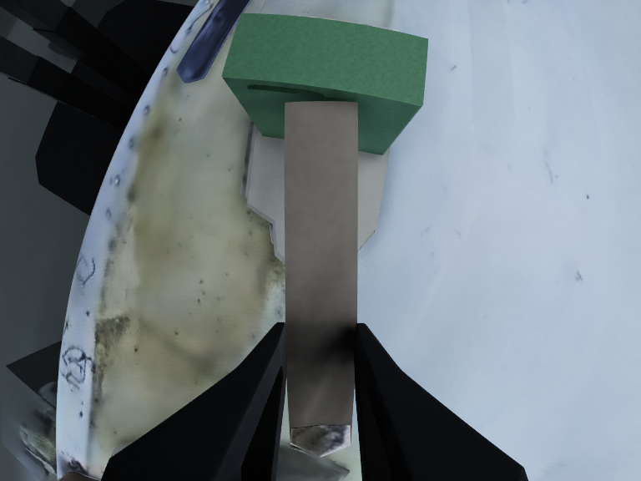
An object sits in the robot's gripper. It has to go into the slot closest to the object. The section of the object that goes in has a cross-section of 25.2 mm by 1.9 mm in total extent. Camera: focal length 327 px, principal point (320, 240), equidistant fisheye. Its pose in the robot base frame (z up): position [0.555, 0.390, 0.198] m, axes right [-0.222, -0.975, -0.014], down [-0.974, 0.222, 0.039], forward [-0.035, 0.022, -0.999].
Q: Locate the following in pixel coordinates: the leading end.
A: (321, 102)

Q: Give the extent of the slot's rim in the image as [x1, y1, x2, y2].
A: [246, 84, 323, 97]

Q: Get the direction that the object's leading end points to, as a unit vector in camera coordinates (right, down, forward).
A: [0.00, -1.00, -0.06]

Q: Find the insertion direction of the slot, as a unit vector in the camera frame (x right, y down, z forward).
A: [0.17, -0.98, -0.04]

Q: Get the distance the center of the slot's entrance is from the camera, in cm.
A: 12.0 cm

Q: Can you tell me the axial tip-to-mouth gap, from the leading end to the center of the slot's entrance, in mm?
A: 2.9 mm

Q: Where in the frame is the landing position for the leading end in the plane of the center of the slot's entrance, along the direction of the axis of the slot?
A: (322, 94)

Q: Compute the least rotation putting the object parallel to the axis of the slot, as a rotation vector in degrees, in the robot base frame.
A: [0, 1, -10]

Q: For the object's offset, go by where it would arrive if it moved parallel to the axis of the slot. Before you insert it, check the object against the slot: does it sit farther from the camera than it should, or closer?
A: Closer

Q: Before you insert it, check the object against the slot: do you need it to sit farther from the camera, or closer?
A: Farther

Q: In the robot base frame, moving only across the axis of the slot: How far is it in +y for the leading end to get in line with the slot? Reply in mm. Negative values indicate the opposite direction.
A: 12.8

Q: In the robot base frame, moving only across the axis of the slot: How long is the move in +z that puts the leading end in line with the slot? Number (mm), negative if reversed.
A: -0.2

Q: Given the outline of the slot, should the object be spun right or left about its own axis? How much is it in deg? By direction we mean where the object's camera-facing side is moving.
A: left, 0.1°

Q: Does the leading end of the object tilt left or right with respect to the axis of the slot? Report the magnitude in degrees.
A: left, 9.7°

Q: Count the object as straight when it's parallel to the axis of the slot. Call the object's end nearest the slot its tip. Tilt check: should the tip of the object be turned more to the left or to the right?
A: right
